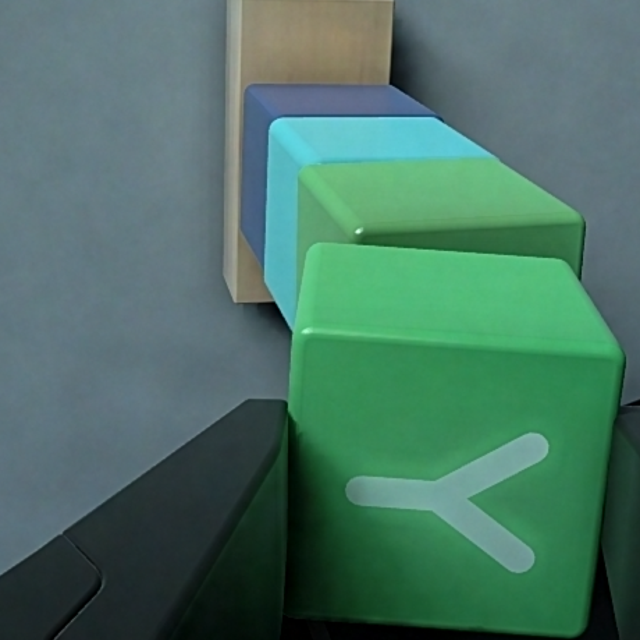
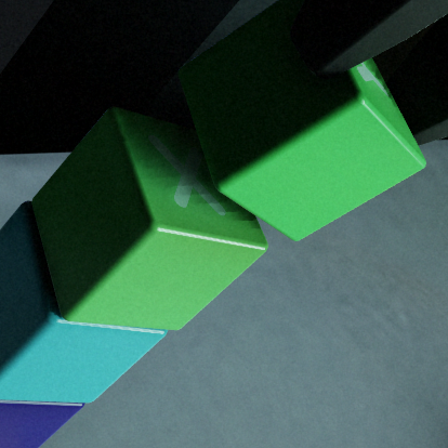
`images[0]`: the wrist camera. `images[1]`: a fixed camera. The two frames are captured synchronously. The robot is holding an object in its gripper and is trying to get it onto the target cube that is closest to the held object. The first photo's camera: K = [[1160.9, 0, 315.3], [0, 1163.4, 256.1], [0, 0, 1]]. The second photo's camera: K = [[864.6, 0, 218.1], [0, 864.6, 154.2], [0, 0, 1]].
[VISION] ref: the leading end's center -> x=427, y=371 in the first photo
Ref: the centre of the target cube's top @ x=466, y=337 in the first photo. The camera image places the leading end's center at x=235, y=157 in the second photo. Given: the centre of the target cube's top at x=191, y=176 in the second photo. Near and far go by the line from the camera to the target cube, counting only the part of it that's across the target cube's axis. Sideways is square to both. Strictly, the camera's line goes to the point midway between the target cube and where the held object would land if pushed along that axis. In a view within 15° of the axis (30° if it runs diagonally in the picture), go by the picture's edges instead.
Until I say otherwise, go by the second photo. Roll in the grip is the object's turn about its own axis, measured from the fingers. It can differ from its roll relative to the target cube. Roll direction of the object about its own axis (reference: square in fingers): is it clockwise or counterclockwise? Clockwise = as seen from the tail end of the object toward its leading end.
Clockwise
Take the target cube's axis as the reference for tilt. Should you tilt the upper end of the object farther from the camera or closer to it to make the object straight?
closer
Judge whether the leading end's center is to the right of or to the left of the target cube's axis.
Right
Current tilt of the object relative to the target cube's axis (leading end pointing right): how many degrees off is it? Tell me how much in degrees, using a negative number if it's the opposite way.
-13
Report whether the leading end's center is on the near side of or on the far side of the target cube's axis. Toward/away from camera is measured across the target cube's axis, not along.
Far side
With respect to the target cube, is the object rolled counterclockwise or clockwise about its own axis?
Clockwise
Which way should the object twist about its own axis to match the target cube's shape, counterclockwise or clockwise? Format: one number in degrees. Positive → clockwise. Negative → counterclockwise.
-3
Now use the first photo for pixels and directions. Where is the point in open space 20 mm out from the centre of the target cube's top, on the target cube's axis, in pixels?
x=534, y=411
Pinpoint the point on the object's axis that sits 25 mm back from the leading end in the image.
x=442, y=469
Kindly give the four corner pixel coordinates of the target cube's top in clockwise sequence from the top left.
x=351, y=226, x=591, y=213, x=569, y=435, x=344, y=458
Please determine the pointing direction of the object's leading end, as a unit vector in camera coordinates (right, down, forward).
[0.04, -0.27, 0.96]
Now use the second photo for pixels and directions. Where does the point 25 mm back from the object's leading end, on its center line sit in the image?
x=348, y=86
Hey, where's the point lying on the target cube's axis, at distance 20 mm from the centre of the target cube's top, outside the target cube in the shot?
x=260, y=105
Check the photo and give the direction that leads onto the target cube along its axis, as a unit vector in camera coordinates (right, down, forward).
[-0.61, 0.63, 0.47]
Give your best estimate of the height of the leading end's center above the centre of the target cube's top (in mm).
6 mm
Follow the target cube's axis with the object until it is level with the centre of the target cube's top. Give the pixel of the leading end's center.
x=216, y=177
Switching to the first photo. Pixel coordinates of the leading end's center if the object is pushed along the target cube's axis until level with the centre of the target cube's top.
x=411, y=350
